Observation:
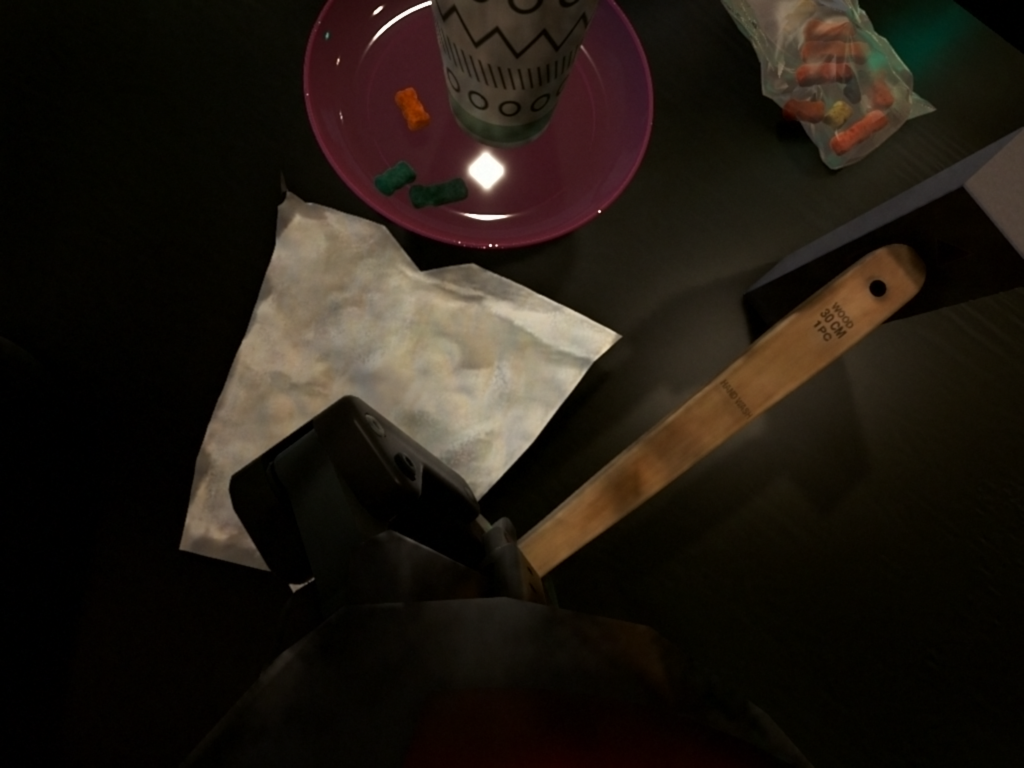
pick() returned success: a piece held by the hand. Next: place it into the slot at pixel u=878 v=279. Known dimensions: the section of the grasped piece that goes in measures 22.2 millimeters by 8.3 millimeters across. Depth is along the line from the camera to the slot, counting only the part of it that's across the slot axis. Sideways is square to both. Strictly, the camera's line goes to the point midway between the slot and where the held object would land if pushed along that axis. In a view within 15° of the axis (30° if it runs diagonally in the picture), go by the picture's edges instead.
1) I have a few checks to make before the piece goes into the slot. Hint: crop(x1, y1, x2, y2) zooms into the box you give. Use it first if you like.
crop(644, 120, 1024, 500)
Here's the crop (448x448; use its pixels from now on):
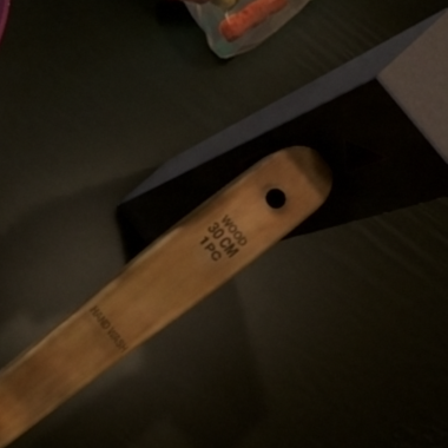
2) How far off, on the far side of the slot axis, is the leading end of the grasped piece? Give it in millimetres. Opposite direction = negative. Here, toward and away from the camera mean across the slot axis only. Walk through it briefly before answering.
Leading end at (315, 162), slot at (276, 187)
Gap along the axis ≈ 3.5 mm
Pushed straight in, it lands at (321, 156)
Its miss has a component of 52.6 px to the near side
Scale that way ≈ 2.71 px/mm
Offset = 52.6 / 2.71 = 19.4 mm
Final answer: -19.4
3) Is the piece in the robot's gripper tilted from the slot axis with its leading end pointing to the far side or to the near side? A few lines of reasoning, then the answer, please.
If it were straight, the piece would be seen about 41° from end-on
It's seen about 45° from end-on
Its back end leans 45 - 41 = 4° to the far side, so its leading end points to the near side
Final answer: Near side
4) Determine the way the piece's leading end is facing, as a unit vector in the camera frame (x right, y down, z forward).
[0.80, -0.60, 0.09]
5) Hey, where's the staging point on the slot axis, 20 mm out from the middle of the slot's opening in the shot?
(240, 220)
